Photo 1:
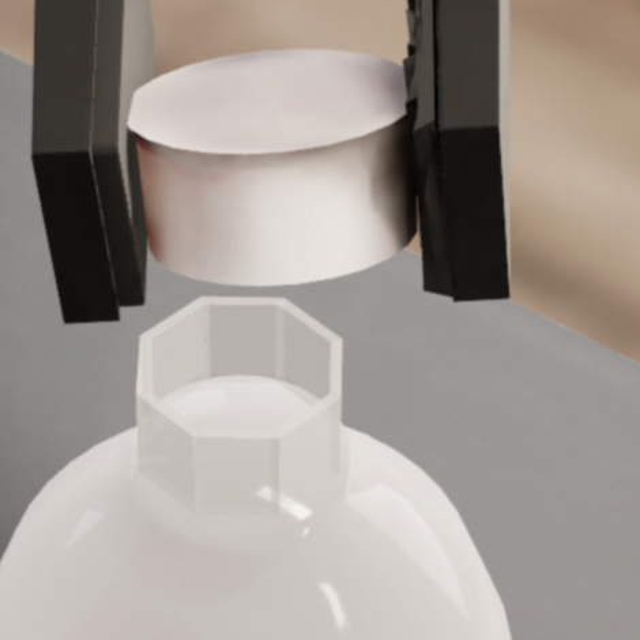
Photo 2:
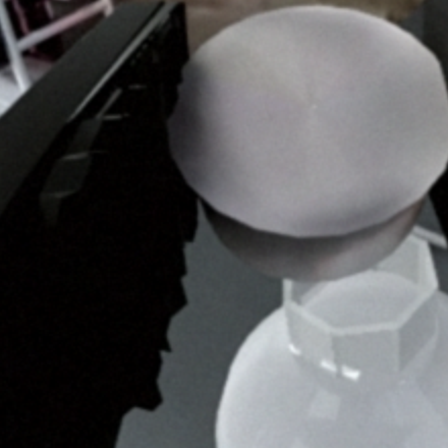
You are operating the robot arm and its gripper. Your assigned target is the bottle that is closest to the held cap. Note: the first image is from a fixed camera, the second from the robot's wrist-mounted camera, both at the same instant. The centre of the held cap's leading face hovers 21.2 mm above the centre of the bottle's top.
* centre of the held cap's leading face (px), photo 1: (283, 233)
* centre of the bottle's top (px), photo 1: (239, 366)
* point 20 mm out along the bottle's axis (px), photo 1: (239, 242)
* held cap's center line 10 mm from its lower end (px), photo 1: (276, 153)
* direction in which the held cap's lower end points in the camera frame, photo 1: [0.09, 0.90, 0.43]
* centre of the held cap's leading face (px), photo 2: (312, 177)
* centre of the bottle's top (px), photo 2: (358, 272)
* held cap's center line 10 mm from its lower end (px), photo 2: (312, 135)
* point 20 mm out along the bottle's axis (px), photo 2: (349, 178)
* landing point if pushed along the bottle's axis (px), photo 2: (327, 277)
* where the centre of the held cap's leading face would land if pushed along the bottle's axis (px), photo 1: (282, 365)
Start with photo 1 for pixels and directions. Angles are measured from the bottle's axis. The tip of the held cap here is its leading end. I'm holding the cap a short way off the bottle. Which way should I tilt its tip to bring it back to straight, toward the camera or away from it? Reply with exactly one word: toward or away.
away
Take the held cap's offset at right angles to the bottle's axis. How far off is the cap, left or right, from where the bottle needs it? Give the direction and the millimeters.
5.2 mm right
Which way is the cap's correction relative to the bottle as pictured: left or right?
Left
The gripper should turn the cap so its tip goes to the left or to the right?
So the tip goes to the left.
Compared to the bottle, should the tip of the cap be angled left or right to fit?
Left.
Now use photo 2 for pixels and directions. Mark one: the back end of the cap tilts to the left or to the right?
right
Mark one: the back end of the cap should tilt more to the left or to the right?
left
